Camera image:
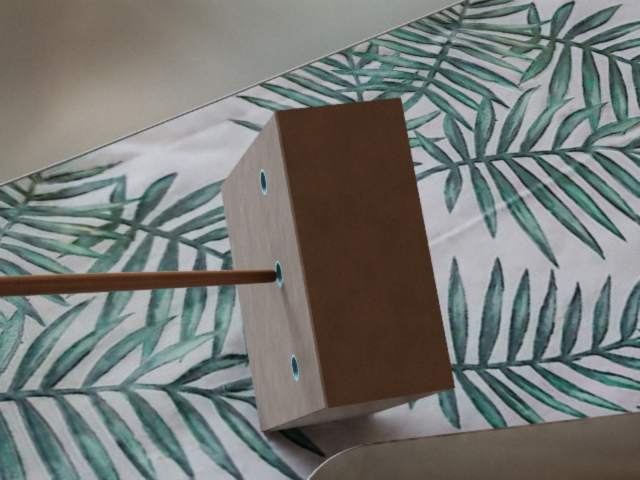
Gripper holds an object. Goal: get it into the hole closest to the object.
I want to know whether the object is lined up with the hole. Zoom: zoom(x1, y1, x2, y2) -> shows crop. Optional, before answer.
zoom(200, 220, 300, 320)
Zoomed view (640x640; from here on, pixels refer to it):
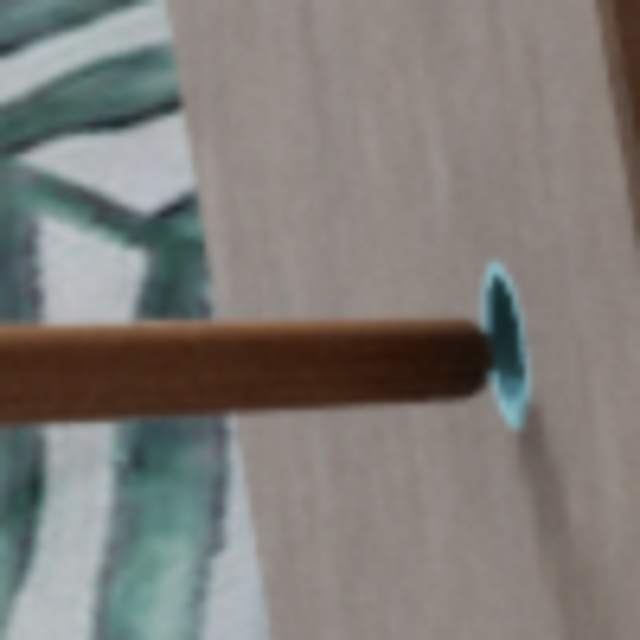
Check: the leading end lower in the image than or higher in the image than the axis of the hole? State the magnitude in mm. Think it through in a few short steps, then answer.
Leading end at (484, 357), hole at (505, 344)
Gap along the axis ≈ 1.1 mm
Pushed straight in, it lands at (507, 354)
Its miss has a component of 10.3 px toward the bottom of the picture
Scale that way ≈ 22.72 px/mm
Offset = 10.3 / 22.72 = 0.5 mm
Final answer: 0.5 mm lower
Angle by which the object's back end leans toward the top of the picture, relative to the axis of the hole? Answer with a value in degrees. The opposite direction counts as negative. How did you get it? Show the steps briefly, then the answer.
Leading end at (484, 357)
10 mm back along its center line: (277, 366)
If it were straight, that would be at (263, 387)
The difference has a component of 19.9 px toward the top of the picture
At about 22.94 px/mm, that's 19.9 / 22.94 = 0.9 mm
Its back end leans asin(0.9 / 10) = 5° that way, so its leading end points toward the bottom of the picture
Final answer: 5
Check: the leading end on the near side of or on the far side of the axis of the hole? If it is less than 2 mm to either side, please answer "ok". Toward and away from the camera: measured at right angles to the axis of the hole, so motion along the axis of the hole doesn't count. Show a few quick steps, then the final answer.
Leading end at (484, 357), hole at (505, 344)
Gap along the axis ≈ 1.1 mm
Pushed straight in, it lands at (507, 354)
Its miss has a component of 0.9 px to the near side
Scale that way ≈ 5.25 px/mm
Offset = 0.9 / 5.25 = 0.2 mm
Final answer: ok
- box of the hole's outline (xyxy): [487, 275, 524, 414]
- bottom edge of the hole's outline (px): (515, 414)
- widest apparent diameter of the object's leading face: 83 px
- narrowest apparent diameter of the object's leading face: 36 px
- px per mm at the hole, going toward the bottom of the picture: 22.7
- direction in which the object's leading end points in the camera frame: [0.89, -0.02, 0.46]
